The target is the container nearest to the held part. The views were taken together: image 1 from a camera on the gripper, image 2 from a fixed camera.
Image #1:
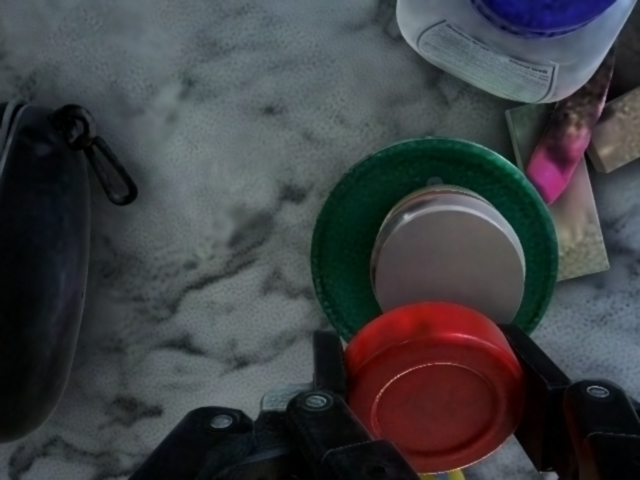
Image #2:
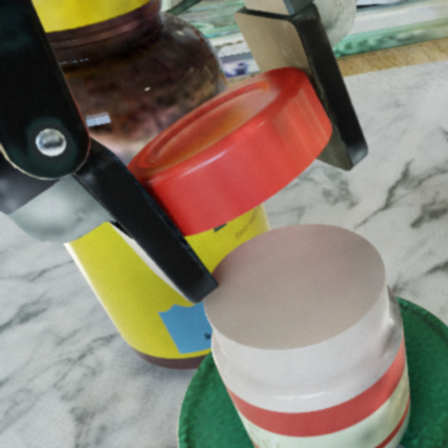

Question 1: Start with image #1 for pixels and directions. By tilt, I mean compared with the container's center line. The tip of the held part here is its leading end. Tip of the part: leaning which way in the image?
Left

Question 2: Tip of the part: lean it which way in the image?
Right

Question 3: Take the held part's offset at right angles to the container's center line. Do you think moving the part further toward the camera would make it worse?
No

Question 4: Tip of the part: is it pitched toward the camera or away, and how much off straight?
Toward, 21°

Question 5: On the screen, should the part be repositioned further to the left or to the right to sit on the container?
It should be repositioned further to the right.
